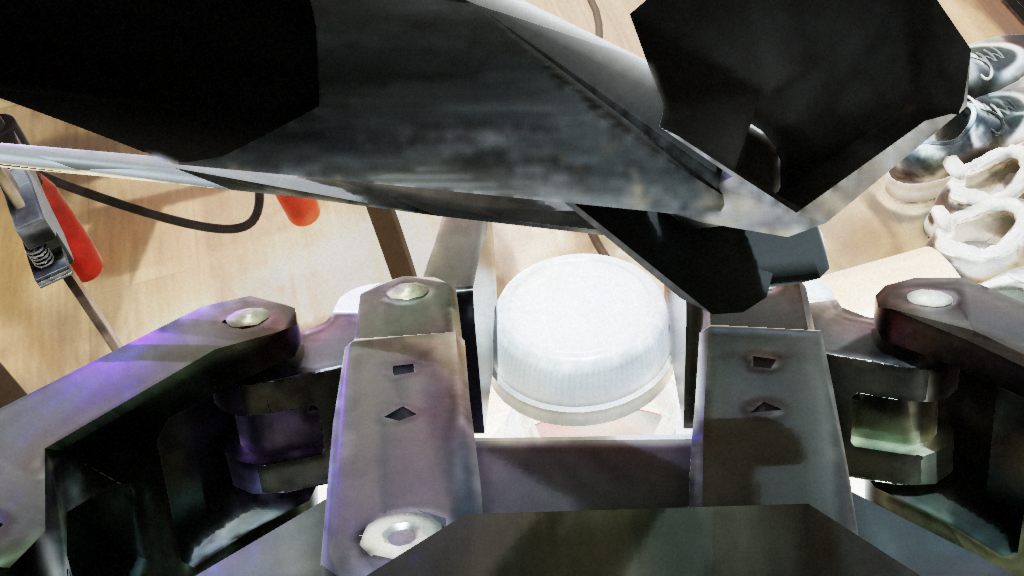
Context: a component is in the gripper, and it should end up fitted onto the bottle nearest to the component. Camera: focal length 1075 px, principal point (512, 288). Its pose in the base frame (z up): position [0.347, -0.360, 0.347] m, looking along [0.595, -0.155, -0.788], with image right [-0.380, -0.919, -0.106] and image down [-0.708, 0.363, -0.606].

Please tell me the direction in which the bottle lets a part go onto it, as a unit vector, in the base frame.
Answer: [0.00, 0.00, -1.00]

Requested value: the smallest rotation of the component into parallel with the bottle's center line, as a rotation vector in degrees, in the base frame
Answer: [-6, -9, 0]

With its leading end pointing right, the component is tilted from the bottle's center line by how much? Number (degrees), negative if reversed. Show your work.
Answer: Leading end at (580, 357)
10 mm back along its center line: (578, 310)
If it were straight, that would be at (577, 320)
The difference has a component of 2.7 px right
At about 6.6 px/mm, that's 2.7 / 6.6 = 0.4 mm
Its top leans asin(0.4 / 10) = 2° that way, so its leading end points left
Answer: -2

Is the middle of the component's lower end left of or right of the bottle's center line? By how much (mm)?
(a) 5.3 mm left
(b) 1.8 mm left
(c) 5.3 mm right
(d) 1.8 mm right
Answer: b

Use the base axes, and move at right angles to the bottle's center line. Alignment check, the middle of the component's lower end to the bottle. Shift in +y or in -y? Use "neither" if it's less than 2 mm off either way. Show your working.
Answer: Move right ≈ 1.8 mm, along [-0.35, -0.94, 0.00]
Move away from the camera ≈ -6.0 mm, along [0.94, -0.35, 0.00]
y: 1.8 × -0.94 + -6.0 × -0.35 = 0.4 mm
Answer: neither

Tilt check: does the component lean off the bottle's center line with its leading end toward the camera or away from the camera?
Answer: toward

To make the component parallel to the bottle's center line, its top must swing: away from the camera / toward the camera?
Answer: toward

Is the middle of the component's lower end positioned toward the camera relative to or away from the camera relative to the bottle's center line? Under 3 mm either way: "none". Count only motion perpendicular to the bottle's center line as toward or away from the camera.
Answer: away

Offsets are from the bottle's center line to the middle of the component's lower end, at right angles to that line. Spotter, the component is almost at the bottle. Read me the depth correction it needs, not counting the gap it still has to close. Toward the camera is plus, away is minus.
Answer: +6.0 mm

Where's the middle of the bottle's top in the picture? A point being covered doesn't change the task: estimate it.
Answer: (596, 404)

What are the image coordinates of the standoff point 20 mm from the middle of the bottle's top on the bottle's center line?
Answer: (590, 332)

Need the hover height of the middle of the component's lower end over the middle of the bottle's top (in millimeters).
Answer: 4.9 mm

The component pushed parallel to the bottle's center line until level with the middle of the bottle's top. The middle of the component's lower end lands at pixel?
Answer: (582, 373)
